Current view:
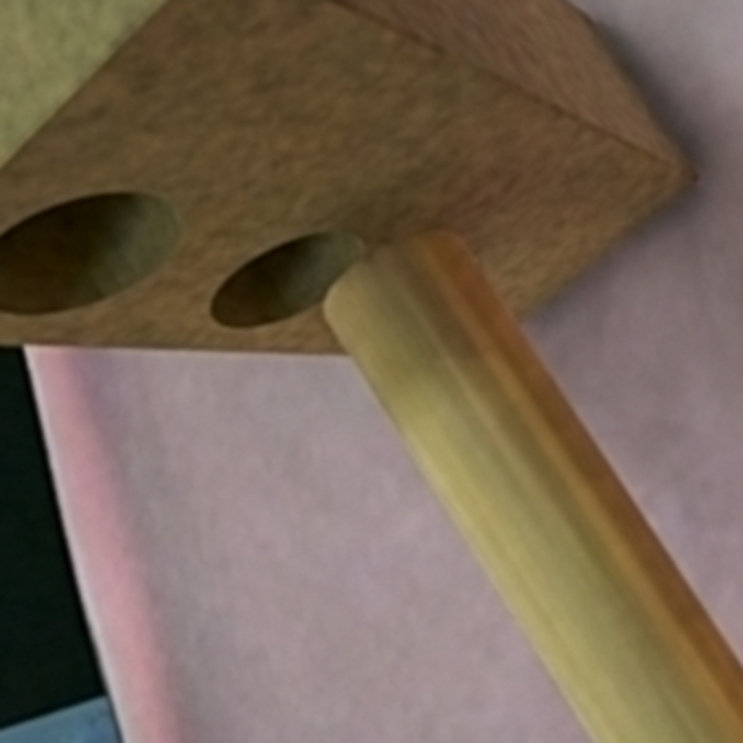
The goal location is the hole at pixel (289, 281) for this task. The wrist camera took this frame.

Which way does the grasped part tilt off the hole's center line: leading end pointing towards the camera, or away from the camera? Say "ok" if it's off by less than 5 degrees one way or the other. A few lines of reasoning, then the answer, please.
If it were straight, the grasped part would be seen about 67° from end-on
It's seen about 67° from end-on
Its tail end leans 67 - 67 = 0°
Answer: ok

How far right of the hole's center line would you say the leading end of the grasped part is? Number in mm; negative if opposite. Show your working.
Leading end at [392, 274], hole at [289, 281]
Gap along the axis ≈ 8.5 mm
Pushed straight in, it lands at [366, 233]
Its miss has a component of 90.5 px right
Scale that way ≈ 6.22 px/mm
Offset = 90.5 / 6.22 = 14.5 mm
Answer: +14.5

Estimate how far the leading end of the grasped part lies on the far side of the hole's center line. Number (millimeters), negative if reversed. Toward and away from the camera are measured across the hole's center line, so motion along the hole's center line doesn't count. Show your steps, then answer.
Leading end at [392, 274], hole at [289, 281]
Gap along the axis ≈ 8.5 mm
Pushed straight in, it lands at [366, 233]
Its miss has a component of 6.5 px towards the camera
Scale that way ≈ 2.69 px/mm
Offset = 6.5 / 2.69 = 2.4 mm
Answer: -2.4

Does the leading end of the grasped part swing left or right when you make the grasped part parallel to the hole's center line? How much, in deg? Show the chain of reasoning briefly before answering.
Leading end at [392, 274]
50 mm back along its center line: [554, 525]
If it were straight, that would be at [552, 527]
The difference has a component of 3.1 px right
At about 6.38 px/mm, that's 3.1 / 6.38 = 0.5 mm
Its tail end leans asin(0.5 / 50) = 1° that way, so its leading end points left
Answer: right, 1 degree

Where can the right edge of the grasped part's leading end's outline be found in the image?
[460, 237]

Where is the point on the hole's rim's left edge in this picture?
[214, 320]
